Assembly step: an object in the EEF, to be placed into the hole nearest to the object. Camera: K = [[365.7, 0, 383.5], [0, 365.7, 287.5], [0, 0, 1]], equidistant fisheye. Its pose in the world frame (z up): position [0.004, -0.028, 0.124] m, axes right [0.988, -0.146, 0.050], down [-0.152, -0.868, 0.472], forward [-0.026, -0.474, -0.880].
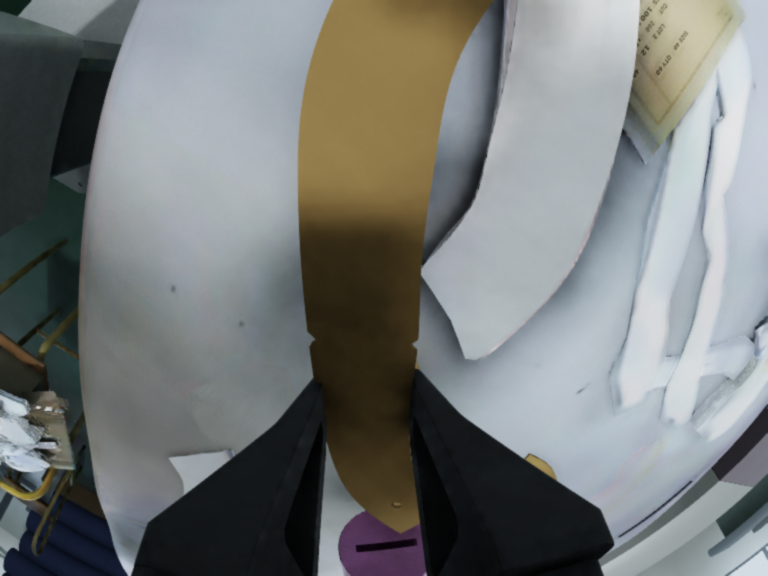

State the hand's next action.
Twist the object 12° anticlockwise, as seen from its back end. Shift the object 6 mm to the left. Then slide it straight in.
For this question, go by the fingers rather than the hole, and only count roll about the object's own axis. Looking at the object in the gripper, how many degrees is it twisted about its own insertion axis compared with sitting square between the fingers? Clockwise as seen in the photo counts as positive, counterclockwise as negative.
6°
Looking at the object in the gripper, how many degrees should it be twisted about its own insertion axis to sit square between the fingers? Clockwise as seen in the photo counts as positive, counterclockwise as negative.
-6°
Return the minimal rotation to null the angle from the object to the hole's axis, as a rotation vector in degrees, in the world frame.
[1, 0, -1]
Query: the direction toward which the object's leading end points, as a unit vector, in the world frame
[-0.16, -0.99, 0.02]
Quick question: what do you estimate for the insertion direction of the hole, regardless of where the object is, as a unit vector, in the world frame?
[-0.17, -0.98, 0.00]
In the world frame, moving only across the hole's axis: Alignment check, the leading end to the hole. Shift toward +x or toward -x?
-x
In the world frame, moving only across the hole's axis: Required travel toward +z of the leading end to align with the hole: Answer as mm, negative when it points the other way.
-2
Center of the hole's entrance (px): (386,545)
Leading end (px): (400,532)
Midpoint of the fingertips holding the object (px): (366,388)
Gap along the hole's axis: 22 mm
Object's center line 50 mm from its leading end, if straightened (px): (408,482)
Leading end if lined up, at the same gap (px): (388,530)
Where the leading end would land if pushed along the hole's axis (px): (397,547)
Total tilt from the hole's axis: 1°
